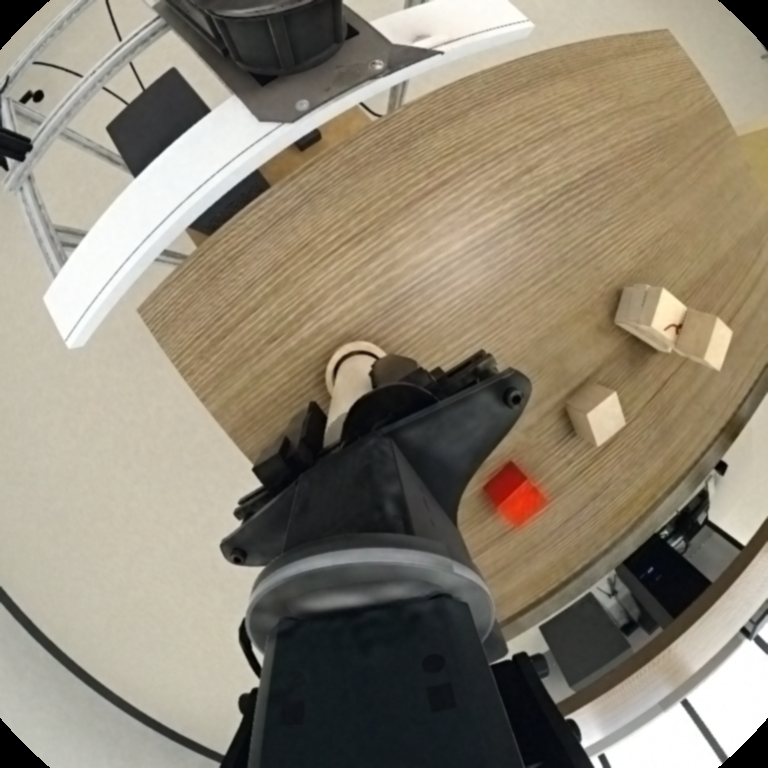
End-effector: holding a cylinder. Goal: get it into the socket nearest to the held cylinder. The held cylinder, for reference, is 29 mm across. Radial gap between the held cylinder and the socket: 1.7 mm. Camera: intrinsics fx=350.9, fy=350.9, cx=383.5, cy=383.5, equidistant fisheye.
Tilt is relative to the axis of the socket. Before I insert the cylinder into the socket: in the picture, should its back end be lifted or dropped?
Lifted
